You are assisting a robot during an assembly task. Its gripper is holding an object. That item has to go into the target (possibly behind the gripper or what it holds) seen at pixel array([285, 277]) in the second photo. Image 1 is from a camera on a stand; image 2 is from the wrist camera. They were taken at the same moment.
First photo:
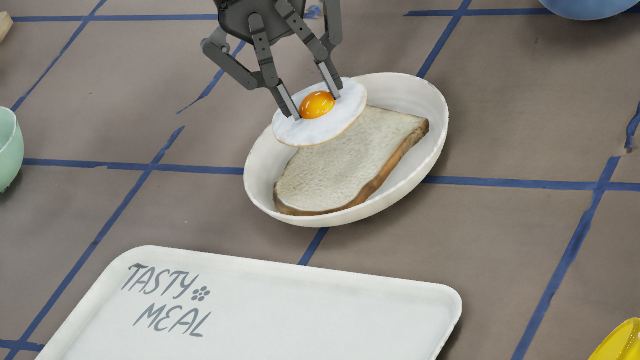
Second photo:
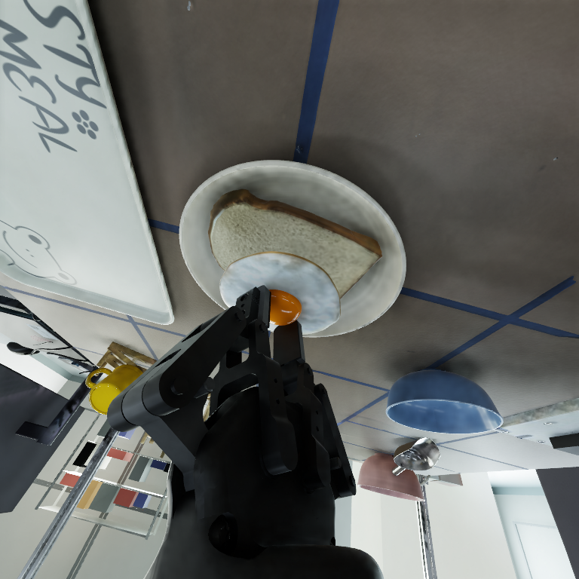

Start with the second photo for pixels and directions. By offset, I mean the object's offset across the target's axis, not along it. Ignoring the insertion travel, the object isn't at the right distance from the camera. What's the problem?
It's too close to the camera.

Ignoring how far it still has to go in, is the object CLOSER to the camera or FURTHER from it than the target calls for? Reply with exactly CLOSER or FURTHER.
CLOSER

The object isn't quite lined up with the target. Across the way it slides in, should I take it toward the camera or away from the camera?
away
